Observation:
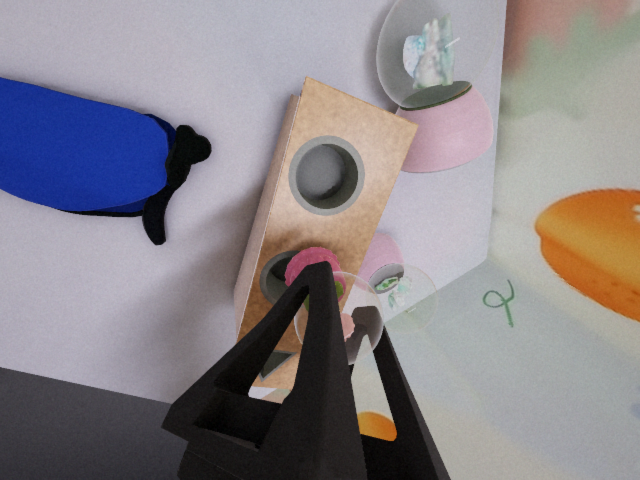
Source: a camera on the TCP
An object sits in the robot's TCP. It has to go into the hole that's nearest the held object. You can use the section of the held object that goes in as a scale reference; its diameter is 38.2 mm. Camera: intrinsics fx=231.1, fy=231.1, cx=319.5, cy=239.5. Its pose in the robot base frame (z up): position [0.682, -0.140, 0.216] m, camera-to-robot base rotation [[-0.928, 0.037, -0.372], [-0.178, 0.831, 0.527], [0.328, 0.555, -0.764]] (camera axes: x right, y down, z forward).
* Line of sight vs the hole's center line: 30.7°
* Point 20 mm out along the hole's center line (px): [295, 297]
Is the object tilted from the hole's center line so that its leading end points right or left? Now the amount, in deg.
Left, 10.4°
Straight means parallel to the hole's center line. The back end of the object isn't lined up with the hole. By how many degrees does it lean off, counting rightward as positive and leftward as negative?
+10.4°
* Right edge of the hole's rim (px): [321, 276]
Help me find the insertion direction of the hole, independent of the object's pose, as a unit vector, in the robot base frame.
[-0.21, 0.23, -0.95]
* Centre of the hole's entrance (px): [294, 281]
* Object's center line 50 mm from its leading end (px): [344, 325]
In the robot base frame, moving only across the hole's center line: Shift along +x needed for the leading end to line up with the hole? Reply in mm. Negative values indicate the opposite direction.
+10.4
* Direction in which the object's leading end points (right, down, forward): [-0.34, -0.43, 0.84]
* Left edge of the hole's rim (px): [266, 286]
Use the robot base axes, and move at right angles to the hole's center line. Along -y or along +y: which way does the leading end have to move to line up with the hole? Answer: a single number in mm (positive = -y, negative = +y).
-12.6
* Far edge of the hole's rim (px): [298, 304]
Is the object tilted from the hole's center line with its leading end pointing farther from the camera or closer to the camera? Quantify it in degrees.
Closer, 7.4°
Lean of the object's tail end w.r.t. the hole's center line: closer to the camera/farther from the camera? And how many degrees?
Farther, 7.4°
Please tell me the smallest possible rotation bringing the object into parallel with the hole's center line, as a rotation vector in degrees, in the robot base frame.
[5, 12, 2]
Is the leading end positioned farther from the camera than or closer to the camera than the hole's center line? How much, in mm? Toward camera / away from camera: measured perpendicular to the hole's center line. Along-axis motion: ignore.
Closer, 9.7 mm
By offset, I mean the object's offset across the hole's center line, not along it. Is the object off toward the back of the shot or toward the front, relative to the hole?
Toward the front
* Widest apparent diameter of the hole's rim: 55 px
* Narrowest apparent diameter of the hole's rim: 48 px
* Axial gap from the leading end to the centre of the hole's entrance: 7.1 mm
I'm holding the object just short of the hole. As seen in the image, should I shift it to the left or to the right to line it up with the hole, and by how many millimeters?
To the left, 13.2 mm
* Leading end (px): [311, 270]
